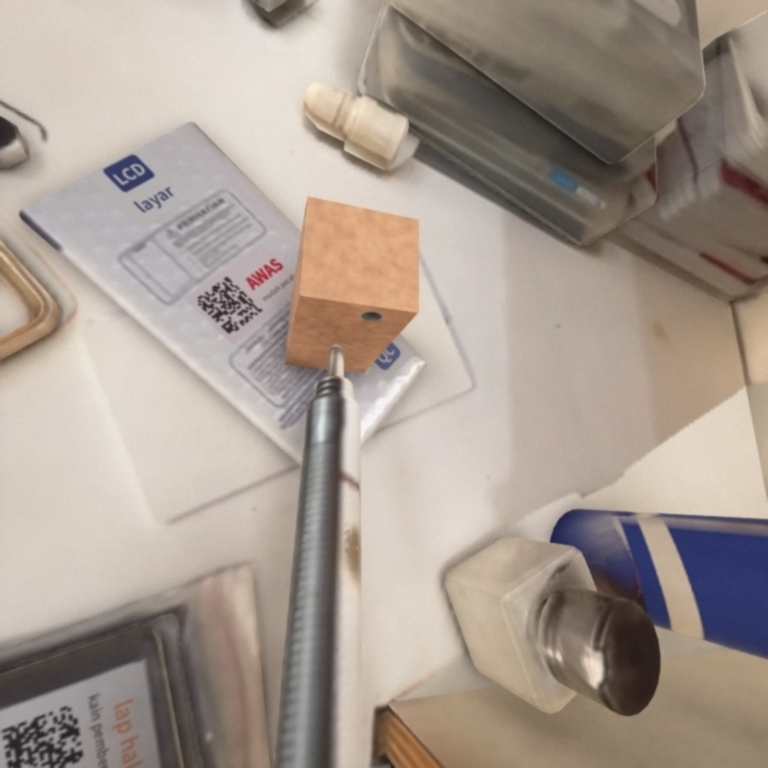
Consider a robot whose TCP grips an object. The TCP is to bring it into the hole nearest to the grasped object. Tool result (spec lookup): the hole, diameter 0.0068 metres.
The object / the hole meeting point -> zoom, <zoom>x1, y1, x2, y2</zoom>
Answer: <zoom>280, 230, 460, 410</zoom>
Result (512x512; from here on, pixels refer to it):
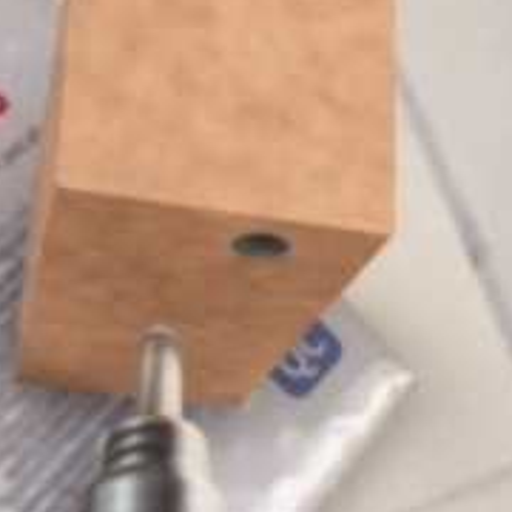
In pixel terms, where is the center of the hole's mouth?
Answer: (260, 246)
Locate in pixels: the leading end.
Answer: (161, 339)
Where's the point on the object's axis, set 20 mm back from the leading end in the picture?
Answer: (155, 467)
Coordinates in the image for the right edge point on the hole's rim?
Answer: (289, 247)
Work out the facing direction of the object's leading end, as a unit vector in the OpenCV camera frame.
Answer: [-0.04, -0.79, 0.62]
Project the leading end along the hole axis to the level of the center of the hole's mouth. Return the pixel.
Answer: (164, 284)
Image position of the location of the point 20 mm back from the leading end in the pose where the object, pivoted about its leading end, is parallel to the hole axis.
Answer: (152, 495)
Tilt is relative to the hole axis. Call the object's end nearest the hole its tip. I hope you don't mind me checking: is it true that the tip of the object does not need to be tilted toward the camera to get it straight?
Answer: No
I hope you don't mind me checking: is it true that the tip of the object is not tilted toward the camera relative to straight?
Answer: Yes
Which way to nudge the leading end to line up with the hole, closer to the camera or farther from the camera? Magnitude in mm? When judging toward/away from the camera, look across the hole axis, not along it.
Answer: Closer, 13.5 mm
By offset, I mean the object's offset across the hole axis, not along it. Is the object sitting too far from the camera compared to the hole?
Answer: Yes
